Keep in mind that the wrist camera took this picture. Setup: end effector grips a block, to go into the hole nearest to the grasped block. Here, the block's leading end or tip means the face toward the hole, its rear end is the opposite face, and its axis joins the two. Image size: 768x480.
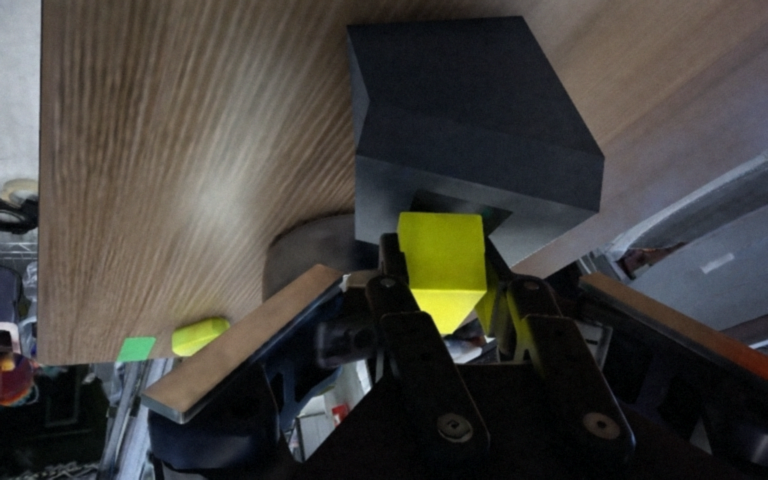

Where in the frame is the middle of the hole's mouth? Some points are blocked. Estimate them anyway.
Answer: [447, 227]

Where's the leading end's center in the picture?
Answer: [428, 246]

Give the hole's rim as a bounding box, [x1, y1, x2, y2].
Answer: [399, 188, 514, 254]

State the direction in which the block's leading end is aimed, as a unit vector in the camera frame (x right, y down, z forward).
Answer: [0.00, -0.90, 0.43]

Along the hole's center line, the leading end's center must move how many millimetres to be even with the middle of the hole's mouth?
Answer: 10 mm

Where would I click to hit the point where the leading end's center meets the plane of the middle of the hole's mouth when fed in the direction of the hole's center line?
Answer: [433, 224]

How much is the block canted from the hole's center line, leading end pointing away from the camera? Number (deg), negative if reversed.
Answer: 9

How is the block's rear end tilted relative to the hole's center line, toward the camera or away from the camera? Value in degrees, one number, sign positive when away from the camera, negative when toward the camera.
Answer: -9

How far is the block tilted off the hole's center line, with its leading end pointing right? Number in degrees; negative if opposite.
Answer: -13

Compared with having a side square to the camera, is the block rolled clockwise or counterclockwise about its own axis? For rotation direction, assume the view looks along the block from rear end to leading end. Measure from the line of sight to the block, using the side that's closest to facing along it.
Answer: clockwise

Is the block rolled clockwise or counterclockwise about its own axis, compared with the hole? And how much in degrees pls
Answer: counterclockwise, 1°

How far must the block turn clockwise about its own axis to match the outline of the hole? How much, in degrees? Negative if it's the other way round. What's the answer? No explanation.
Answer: 1
